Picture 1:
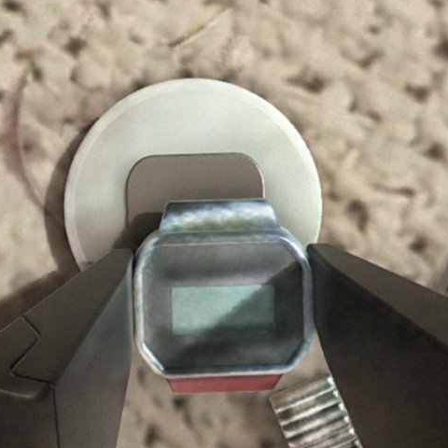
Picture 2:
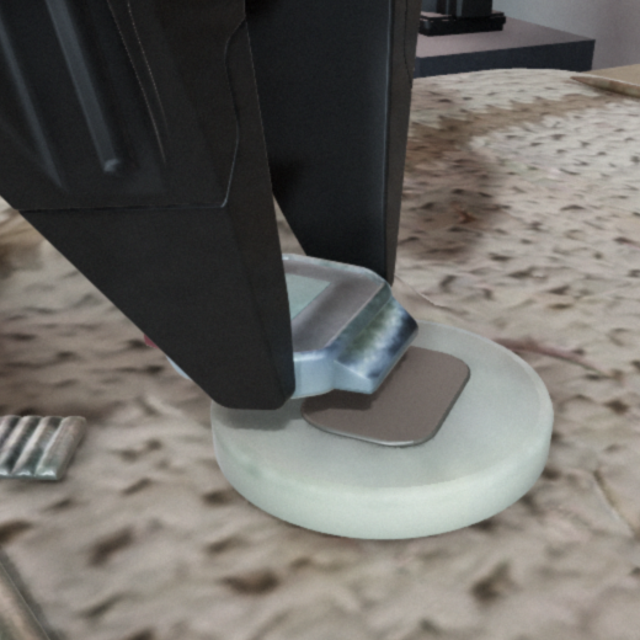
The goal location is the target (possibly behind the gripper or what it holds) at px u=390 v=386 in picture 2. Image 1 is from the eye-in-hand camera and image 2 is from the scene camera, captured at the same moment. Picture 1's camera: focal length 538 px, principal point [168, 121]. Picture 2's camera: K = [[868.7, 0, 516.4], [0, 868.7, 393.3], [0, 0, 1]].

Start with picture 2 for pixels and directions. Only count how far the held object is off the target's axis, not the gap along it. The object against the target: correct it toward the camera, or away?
toward the camera
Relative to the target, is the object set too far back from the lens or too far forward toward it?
Too far back from the lens, 3.1 mm.
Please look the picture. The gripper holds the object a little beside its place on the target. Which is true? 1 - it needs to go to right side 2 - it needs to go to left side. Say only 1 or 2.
1
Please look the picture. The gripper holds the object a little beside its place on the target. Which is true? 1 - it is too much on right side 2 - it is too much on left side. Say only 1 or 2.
2
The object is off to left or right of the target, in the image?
Left
